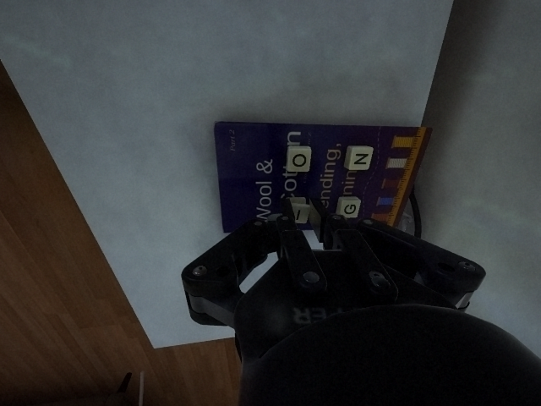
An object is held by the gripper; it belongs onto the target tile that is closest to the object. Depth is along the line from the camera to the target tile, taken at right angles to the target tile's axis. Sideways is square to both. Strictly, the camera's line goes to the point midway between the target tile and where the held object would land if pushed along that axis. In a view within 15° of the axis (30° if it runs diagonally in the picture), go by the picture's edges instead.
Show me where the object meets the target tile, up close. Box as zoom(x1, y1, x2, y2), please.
zoom(240, 150, 340, 250)
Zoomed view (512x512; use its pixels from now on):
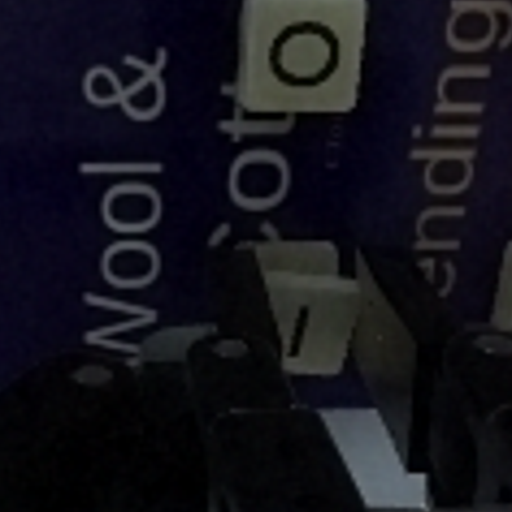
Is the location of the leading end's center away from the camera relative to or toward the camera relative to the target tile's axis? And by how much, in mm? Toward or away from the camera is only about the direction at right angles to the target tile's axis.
Toward, 0.2 mm
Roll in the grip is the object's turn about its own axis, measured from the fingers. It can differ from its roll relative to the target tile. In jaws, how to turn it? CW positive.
-7°
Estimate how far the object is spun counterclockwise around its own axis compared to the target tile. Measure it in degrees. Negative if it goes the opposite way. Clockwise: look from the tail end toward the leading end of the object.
-7
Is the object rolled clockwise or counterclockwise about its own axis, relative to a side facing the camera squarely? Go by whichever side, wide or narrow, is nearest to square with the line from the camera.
Clockwise
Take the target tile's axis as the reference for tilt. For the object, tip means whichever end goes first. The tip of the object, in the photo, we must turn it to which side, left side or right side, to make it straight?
left
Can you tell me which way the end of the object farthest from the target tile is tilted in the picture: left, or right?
Left
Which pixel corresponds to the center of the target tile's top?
(285, 297)
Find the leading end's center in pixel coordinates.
(295, 317)
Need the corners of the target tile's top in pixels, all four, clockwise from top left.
(235, 252), (340, 248), (332, 340), (232, 345)
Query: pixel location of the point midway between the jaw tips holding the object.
(300, 299)
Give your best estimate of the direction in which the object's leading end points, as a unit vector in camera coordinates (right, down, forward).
[-0.02, -0.55, 0.83]
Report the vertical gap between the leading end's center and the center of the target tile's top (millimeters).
8.3 mm
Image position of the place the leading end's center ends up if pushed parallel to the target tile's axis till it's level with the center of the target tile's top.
(284, 297)
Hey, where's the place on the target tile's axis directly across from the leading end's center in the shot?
(296, 318)
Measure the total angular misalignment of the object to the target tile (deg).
10 degrees
